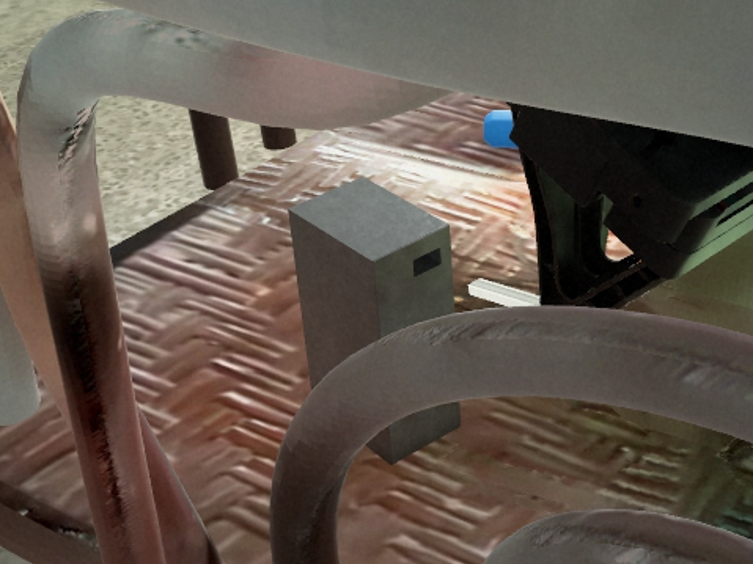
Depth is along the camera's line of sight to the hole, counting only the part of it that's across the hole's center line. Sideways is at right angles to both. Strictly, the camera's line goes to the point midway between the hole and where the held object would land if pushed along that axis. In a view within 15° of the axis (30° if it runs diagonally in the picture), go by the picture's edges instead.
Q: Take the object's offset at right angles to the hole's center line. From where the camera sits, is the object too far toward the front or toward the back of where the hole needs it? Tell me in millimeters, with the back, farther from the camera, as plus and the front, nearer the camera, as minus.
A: +3.9 mm

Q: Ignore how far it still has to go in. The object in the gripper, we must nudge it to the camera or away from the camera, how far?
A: To the camera, 3.9 mm.

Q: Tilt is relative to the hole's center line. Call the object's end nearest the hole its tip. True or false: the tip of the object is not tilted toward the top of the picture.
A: True

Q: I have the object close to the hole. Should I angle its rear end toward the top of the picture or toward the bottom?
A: Bottom
